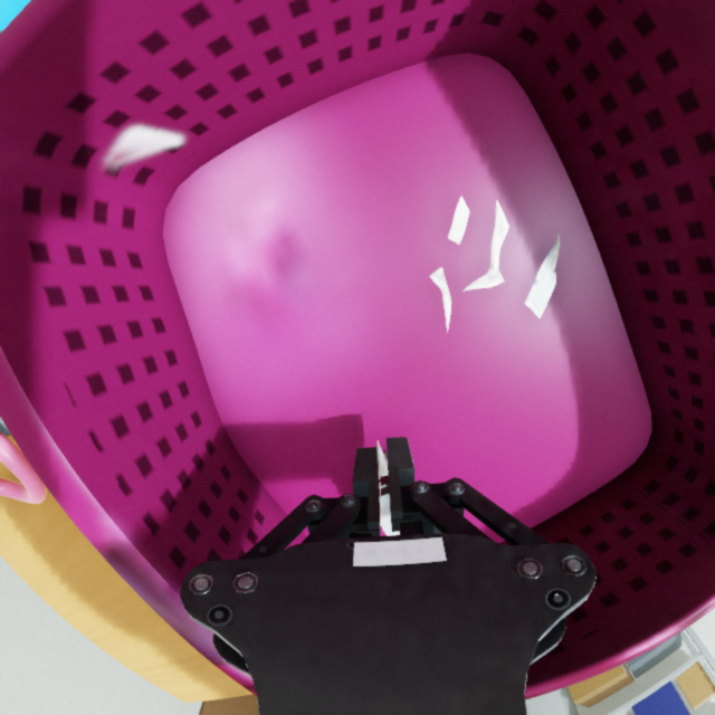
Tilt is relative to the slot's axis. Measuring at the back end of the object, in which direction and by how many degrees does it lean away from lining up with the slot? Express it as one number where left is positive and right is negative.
-13°
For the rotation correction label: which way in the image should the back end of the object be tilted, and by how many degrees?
Left, 13°
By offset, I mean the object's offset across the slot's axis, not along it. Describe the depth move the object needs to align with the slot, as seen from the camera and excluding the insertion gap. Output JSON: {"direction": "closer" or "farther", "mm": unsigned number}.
{"direction": "farther", "mm": 2.1}
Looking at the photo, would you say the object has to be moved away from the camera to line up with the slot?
Yes
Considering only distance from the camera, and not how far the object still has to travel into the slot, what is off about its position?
It is too close to the camera
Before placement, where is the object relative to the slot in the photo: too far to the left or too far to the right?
It's too far to the right.
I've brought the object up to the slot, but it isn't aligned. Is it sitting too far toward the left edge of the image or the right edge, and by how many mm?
The right edge, 2.7 mm
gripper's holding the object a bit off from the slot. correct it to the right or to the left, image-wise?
to the left
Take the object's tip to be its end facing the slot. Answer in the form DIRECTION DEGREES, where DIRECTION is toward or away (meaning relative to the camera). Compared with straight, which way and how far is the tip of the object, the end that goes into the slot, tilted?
away 8
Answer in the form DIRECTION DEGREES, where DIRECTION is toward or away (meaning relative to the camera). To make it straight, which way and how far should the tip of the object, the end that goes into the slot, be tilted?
toward 8
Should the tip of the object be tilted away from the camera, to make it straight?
No
